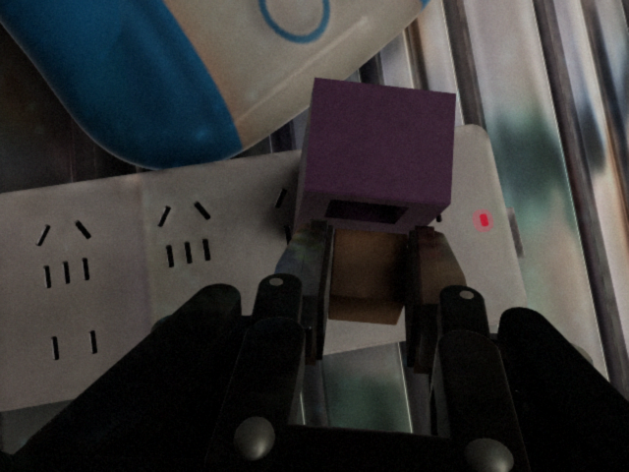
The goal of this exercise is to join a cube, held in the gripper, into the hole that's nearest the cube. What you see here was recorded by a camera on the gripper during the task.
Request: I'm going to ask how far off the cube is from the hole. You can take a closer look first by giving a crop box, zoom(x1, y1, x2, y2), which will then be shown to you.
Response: zoom(280, 140, 480, 340)
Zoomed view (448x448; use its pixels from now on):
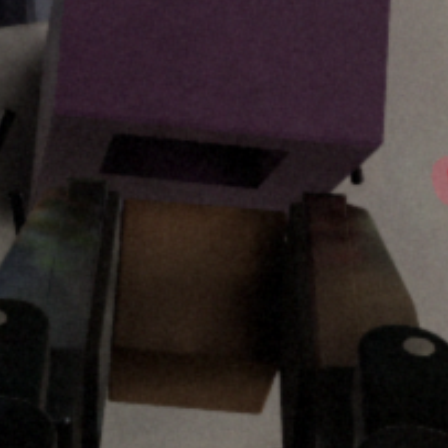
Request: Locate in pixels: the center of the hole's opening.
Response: (189, 162)
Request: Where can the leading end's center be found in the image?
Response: (198, 236)
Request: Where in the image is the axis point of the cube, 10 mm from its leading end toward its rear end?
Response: (194, 310)
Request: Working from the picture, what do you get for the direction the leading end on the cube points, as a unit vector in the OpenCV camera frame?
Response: [0.09, -0.90, 0.43]
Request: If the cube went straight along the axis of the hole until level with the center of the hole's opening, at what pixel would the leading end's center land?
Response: (203, 170)
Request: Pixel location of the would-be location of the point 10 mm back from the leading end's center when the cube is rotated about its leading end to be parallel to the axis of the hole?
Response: (193, 315)
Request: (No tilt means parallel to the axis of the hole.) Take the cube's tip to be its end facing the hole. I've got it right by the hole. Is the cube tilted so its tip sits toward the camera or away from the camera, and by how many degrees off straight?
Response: Tip away from the camera, 13°
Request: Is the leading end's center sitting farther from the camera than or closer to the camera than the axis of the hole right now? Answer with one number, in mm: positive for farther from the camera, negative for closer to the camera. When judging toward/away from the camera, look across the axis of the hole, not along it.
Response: +3.6
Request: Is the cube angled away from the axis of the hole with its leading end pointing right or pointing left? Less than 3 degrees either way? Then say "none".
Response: none
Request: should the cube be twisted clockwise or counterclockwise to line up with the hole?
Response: clockwise
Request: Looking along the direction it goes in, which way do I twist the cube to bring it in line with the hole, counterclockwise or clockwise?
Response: Twist it 5° clockwise.
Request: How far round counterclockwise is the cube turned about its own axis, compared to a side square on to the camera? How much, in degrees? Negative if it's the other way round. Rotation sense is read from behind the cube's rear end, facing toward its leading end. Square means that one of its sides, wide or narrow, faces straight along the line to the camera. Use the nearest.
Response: -3
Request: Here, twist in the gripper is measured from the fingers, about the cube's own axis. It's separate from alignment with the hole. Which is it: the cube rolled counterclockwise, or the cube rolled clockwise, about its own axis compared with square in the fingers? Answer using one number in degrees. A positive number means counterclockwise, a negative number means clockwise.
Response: -2
